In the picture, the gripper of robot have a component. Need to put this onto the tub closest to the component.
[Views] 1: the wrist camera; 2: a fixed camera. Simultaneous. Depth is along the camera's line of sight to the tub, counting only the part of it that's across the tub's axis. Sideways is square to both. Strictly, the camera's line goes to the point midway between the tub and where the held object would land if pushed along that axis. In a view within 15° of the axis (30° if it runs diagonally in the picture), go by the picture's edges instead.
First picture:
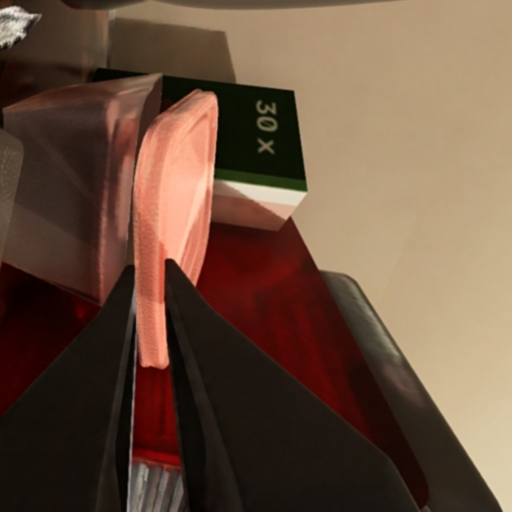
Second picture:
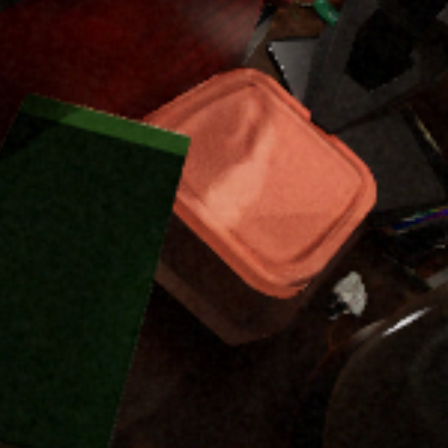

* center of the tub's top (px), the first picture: (144, 183)
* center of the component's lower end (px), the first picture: (176, 214)
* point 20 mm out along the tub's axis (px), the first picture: (184, 189)
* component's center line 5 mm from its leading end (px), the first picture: (187, 216)
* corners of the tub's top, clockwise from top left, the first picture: (164, 68), (146, 217), (117, 336), (139, 103)
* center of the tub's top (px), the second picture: (250, 215)
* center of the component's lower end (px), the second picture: (258, 173)
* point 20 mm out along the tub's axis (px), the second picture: (260, 194)
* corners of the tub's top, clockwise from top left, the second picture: (106, 214), (238, 104), (379, 215), (266, 355)
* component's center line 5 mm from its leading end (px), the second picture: (263, 167)
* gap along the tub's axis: 18 mm
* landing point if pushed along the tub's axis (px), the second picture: (250, 191)
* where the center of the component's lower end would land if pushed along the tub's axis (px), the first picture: (139, 209)

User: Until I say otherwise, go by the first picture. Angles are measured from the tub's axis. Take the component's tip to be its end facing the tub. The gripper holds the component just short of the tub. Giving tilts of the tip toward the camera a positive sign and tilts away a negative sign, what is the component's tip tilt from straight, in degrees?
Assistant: -14°

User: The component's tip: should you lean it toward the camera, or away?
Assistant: toward

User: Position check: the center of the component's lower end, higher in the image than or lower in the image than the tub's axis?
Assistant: lower

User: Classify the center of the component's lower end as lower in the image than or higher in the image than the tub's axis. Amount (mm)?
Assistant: lower, 13 mm

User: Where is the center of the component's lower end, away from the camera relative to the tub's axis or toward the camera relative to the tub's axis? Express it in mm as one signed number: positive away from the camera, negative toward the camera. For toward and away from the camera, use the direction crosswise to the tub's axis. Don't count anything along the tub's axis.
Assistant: -6

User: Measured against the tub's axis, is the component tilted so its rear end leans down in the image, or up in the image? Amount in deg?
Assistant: up, 1°

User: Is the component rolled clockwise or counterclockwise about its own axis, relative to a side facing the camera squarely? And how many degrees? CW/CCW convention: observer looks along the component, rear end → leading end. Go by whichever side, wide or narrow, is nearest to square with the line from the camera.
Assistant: counterclockwise, 29°

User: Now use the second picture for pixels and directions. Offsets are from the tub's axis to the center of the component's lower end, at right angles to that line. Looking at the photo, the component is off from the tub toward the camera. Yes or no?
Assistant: No

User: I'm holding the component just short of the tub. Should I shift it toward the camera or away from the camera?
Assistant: I should shift it toward the camera.

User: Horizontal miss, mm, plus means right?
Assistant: -5 mm

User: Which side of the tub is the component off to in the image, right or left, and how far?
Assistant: Left, 5 mm

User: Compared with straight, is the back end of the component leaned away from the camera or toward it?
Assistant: Away from the camera

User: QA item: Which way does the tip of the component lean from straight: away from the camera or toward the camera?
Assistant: The tip leans 10° toward the camera.
